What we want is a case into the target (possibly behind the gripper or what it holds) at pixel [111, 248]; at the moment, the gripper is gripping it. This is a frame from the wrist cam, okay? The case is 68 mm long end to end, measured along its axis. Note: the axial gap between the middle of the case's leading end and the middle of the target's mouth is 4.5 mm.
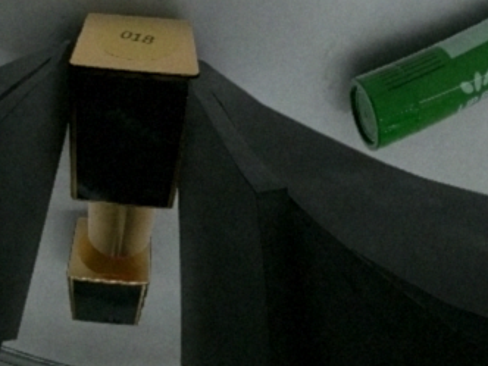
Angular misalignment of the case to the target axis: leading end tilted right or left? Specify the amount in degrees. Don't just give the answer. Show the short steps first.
Leading end at [118, 243]
50 mm back along its center line: [130, 112]
If it were straight, that would be at [129, 117]
The difference has a component of 0.9 px right
At about 4.72 px/mm, that's 0.9 / 4.72 = 0.2 mm
Its tail end leans asin(0.2 / 50) = 0° that way
=> 0 degrees
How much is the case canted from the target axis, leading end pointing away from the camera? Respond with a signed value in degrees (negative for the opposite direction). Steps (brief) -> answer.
If it were straight, the case would be seen about 32° from end-on
It's seen about 34° from end-on
Its tail end leans 34 - 32 = 2° farther from the camera, so its leading end points closer to the camera
=> -2
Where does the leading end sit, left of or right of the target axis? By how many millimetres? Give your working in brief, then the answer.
Leading end at [118, 243], target at [111, 248]
Gap along the axis ≈ 4.5 mm
Pushed straight in, it lands at [117, 250]
Its miss has a component of 6.7 px right
Scale that way ≈ 3.43 px/mm
Offset = 6.7 / 3.43 = 2.0 mm
=> Right, 2.0 mm
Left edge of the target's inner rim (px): [78, 245]
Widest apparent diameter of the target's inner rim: 66 px
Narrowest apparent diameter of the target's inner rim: 52 px
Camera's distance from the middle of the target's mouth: 13.2 cm
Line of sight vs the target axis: 31 degrees
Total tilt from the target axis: 2 degrees
